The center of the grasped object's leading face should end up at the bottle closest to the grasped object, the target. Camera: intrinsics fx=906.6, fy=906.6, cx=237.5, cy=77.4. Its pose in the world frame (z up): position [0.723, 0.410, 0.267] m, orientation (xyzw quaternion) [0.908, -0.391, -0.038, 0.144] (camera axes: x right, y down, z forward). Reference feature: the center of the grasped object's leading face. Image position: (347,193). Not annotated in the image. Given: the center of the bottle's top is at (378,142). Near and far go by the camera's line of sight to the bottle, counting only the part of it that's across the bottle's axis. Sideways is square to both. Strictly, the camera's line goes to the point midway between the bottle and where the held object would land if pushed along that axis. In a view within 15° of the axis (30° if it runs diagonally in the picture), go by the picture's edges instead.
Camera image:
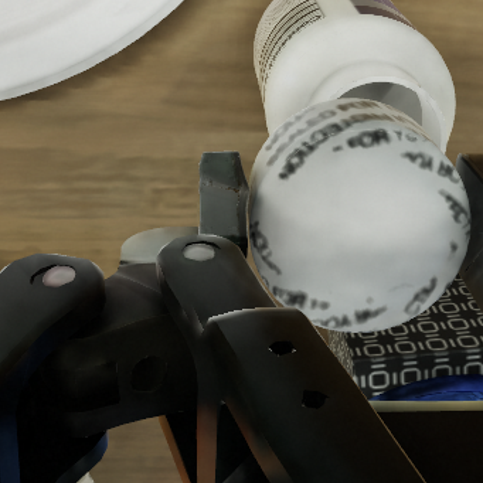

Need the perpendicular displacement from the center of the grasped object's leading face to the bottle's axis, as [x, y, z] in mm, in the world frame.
[7.0, -9.3, 0.0]

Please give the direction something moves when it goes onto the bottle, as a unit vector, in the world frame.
[0.00, 0.00, -1.00]

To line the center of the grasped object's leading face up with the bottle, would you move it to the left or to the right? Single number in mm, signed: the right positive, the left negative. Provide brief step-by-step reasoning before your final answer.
Leading end at (347,193), bottle at (378,142)
Gap along the axis ≈ 29.5 mm
Pushed straight on, it lands at (325,137)
Its miss has a component of 45.3 px to the left
Scale that way ≈ 4.57 px/mm
Offset = 45.3 / 4.57 = 9.9 mm
=> 9.9

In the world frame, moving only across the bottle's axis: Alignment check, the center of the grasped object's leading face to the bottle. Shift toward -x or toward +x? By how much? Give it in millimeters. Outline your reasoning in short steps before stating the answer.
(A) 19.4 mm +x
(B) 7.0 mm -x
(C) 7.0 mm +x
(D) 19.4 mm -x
Move to the right ≈ 9.9 mm, along [0.93, -0.36, 0.00]
Move further from the camera ≈ 6.2 mm, along [-0.36, -0.93, 0.00]
x: 9.9 × 0.93 + 6.2 × -0.36 = 7.0 mm
=> C

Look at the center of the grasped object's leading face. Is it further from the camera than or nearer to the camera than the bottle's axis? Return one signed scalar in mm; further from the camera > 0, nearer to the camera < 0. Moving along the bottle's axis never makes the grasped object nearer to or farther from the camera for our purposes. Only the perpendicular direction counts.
-6.2

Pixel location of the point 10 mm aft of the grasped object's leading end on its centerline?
(357,215)

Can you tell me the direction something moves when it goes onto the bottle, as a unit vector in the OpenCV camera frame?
[-0.04, -0.29, 0.96]

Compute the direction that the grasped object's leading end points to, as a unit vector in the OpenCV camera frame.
[-0.06, -0.27, 0.96]

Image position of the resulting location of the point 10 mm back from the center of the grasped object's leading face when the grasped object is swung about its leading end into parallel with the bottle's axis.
(356,216)

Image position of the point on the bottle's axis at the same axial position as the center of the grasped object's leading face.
(407,199)

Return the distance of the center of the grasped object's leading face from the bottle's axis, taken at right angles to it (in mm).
11.7
